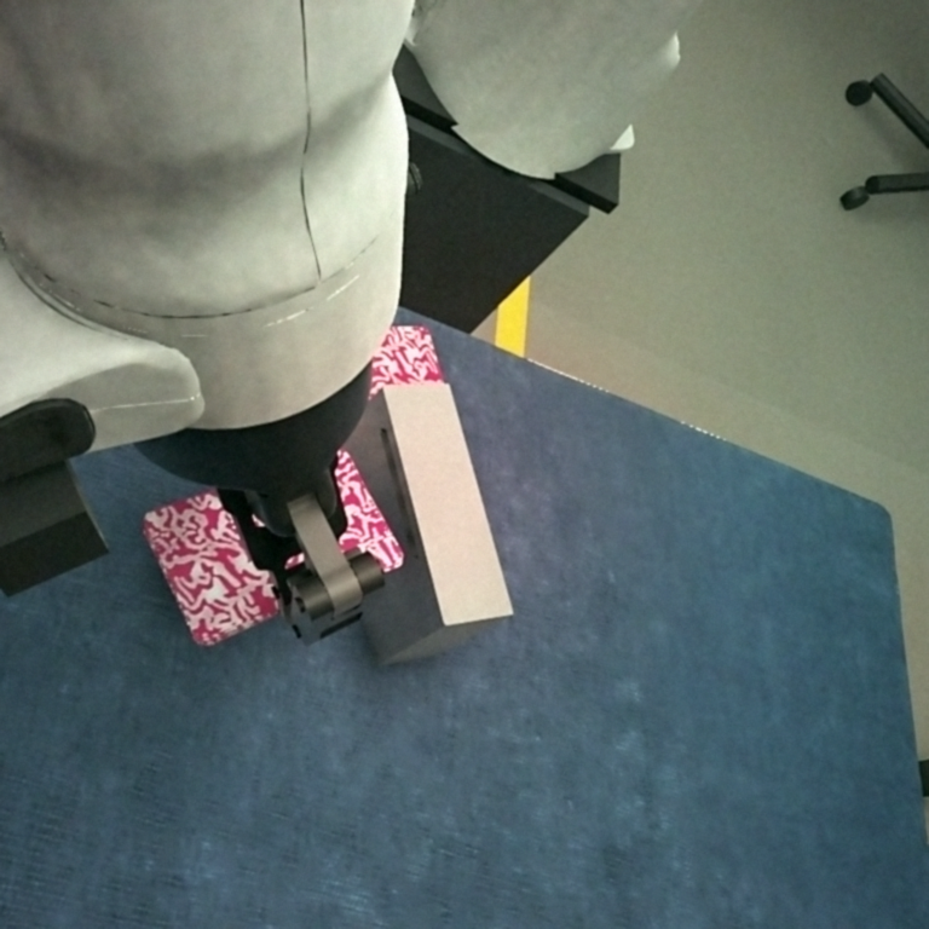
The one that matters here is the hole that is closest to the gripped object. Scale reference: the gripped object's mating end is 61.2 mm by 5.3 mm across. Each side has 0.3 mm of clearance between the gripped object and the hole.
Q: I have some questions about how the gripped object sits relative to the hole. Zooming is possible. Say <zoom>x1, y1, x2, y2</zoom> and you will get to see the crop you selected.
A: <zoom>30, 210, 510, 690</zoom>
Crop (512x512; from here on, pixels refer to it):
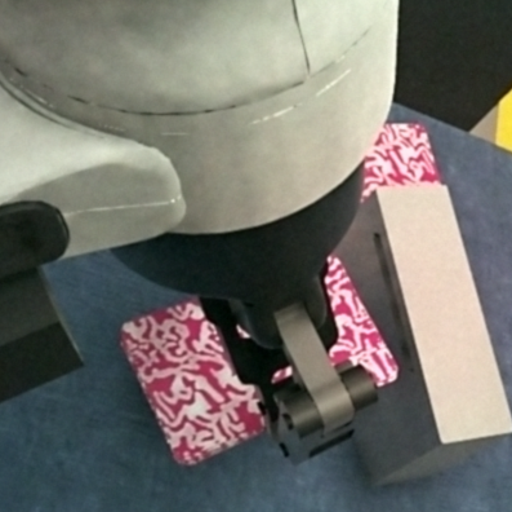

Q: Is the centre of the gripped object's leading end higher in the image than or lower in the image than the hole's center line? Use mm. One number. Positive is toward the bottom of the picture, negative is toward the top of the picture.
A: 3

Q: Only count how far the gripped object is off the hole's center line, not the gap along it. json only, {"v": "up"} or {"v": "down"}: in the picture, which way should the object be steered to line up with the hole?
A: {"v": "up"}

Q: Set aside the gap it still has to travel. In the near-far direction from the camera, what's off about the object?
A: It's too near the camera.

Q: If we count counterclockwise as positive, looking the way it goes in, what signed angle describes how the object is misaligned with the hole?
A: 11°

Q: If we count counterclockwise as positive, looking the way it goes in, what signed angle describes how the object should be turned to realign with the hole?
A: -11°

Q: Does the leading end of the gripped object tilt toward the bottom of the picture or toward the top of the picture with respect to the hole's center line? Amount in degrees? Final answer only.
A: Up, 15°

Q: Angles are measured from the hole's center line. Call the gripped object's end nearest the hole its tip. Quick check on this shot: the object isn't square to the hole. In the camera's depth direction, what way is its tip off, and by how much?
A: Toward the camera, 7°

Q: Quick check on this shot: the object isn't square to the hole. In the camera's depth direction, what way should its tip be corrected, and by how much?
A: Away from the camera, 7°
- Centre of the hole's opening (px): (393, 301)
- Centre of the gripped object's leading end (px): (366, 312)
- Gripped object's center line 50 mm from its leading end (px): (247, 358)
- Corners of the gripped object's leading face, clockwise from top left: (335, 252), (400, 368), (398, 374), (333, 259)
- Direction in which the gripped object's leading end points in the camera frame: [0.84, -0.33, 0.42]
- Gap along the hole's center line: 16 mm
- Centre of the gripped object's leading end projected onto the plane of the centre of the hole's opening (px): (402, 309)
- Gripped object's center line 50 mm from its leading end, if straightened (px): (245, 322)
